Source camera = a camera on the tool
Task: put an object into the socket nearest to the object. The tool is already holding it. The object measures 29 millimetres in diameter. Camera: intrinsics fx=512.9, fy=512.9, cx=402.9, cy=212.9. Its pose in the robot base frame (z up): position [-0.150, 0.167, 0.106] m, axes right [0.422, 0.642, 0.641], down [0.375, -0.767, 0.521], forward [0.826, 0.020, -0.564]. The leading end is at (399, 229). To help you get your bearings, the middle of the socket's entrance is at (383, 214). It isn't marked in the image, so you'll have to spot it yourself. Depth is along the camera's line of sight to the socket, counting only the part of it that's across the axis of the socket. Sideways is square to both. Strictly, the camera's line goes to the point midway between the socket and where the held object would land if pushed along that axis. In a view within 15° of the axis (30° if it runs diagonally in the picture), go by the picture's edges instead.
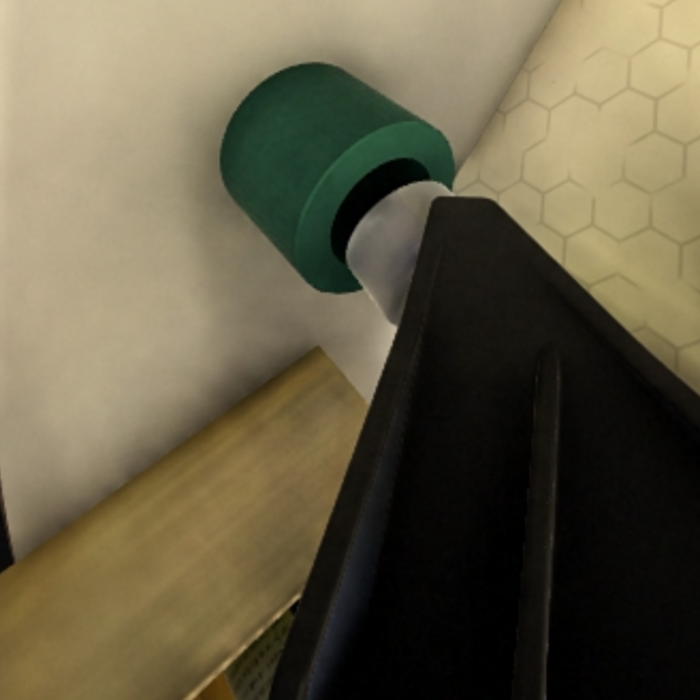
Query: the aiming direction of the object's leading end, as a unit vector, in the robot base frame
[-0.02, 0.13, -0.99]

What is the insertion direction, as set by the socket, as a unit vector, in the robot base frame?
[0.00, 0.00, -1.00]

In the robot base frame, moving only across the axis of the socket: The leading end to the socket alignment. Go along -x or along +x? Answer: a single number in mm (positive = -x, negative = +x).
+2

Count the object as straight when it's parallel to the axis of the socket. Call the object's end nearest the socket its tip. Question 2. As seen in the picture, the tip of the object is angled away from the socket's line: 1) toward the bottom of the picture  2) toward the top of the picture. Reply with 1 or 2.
2

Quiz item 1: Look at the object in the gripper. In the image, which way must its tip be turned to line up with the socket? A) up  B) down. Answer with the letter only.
B
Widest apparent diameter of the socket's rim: 128 px
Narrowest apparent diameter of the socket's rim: 74 px
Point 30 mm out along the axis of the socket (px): (476, 292)
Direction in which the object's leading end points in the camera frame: [-0.56, -0.63, 0.54]
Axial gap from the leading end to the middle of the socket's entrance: 5 mm
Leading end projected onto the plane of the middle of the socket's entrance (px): (386, 218)
